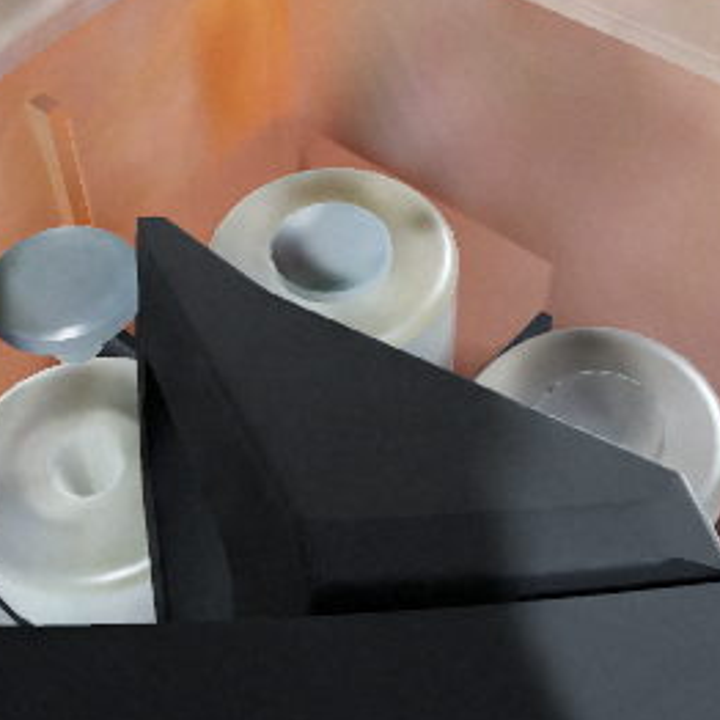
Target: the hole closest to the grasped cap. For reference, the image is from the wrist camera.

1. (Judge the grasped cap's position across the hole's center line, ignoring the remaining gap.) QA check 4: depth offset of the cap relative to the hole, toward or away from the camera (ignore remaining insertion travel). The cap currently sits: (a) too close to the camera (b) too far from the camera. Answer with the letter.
a
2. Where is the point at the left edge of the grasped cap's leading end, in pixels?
(52, 352)
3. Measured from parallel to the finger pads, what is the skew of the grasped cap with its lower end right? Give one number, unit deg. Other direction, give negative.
9
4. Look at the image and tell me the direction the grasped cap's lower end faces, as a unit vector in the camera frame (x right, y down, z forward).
[0.17, 0.74, 0.65]
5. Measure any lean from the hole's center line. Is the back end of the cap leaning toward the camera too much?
No
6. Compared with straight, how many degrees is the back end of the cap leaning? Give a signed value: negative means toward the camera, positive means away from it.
+4°
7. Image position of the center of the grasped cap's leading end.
(77, 345)
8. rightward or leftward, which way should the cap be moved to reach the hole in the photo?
leftward
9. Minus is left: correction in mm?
-3.1 mm
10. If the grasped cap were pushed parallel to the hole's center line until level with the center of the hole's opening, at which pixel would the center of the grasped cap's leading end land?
(119, 480)
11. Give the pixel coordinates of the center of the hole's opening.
(86, 464)
